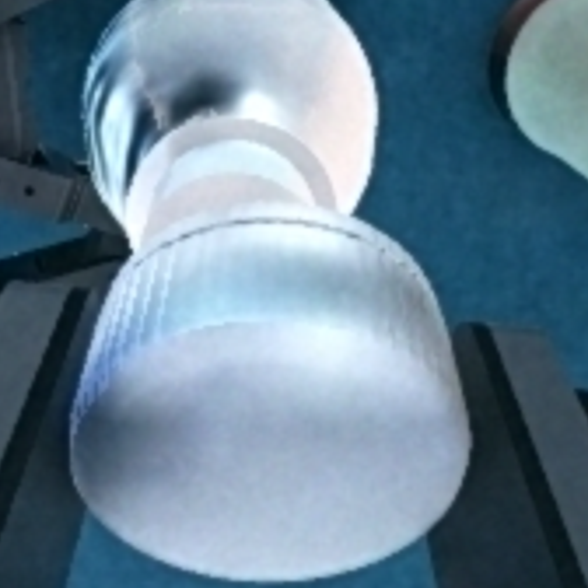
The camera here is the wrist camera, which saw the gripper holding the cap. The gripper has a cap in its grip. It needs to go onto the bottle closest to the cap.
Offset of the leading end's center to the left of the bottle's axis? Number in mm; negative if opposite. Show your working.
Leading end at (272,336), bottle at (233,263)
Gap along the axis ≈ 31.1 mm
Pushed straight on, it lands at (262,224)
Its miss has a component of 30.7 px right
Scale that way ≈ 7.55 px/mm
Offset = 30.7 / 7.55 = 4.1 mm
=> -4.1
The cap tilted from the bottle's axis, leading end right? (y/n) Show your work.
Leading end at (272,336)
10 mm back along its center line: (271,415)
If it were straight, that would be at (278,391)
The difference has a component of 8.0 px left
At about 11.53 px/mm, that's 8.0 / 11.53 = 0.7 mm
Its back end leans asin(0.7 / 10) = 4° that way, so its leading end points right
=> Yes
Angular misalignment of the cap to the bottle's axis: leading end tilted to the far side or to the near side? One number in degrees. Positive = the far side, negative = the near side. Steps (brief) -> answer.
If it were straight, the cap would be seen about 28° from end-on
It's seen about 44° from end-on
Its back end leans 44 - 28 = 16° to the far side, so its leading end points to the near side
=> -16
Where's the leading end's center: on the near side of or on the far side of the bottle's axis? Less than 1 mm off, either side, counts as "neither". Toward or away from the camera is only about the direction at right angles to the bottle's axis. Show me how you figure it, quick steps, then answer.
Leading end at (272,336), bottle at (233,263)
Gap along the axis ≈ 31.1 mm
Pushed straight on, it lands at (262,224)
Its miss has a component of 36.7 px to the near side
Scale that way ≈ 7.0 px/mm
Offset = 36.7 / 7.0 = 5.2 mm
=> Near side
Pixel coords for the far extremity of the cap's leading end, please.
(278,443)
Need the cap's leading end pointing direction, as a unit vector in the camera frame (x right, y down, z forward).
[-0.02, -0.63, 0.78]
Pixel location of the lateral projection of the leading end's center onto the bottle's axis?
(233,385)
